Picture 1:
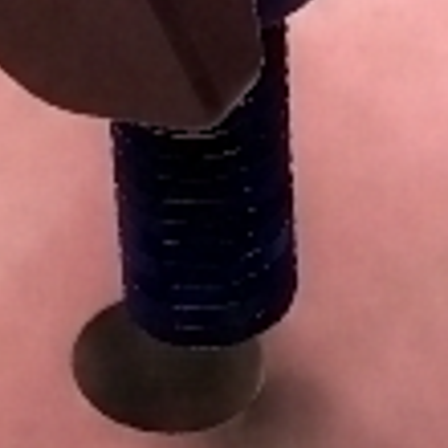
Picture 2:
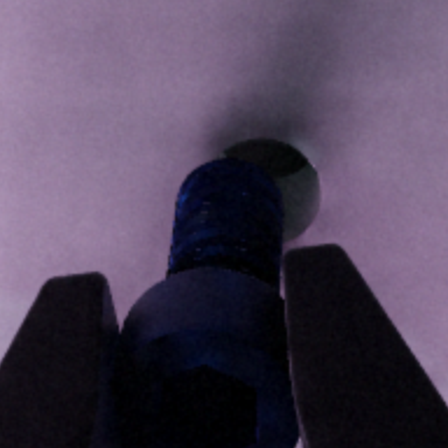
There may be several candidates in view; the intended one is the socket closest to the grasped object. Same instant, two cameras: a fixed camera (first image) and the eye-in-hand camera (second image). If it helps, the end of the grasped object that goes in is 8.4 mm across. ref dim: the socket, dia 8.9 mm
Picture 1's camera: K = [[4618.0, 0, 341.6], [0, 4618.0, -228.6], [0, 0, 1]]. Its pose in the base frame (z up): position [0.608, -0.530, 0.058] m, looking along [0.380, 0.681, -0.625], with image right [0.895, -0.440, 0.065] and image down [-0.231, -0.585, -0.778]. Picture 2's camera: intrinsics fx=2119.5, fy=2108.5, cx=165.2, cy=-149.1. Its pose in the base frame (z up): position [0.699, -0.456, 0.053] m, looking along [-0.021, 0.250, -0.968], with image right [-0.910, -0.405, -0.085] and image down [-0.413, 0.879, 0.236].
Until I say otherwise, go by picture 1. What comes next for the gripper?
Swing the grasped object's back end 4° right and 3° closer to the camera, pivoting on its leading end. Move the grasped object 2 mm left and 2 mm closer to the camera. Then push it straight in.
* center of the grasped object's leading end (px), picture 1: [210, 295]
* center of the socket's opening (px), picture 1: [168, 361]
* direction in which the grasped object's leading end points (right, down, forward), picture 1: [0.00, 0.81, 0.58]
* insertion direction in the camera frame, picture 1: [-0.06, 0.78, 0.63]
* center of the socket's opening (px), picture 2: [262, 193]
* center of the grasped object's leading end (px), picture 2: [230, 202]
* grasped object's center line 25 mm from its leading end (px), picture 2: [209, 381]
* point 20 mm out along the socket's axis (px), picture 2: [250, 305]
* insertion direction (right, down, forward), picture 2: [0.09, -0.24, 0.97]
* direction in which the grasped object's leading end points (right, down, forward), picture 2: [0.08, -0.32, 0.94]
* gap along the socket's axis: 3 mm
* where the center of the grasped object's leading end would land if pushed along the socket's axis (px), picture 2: [232, 187]
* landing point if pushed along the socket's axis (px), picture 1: [207, 339]
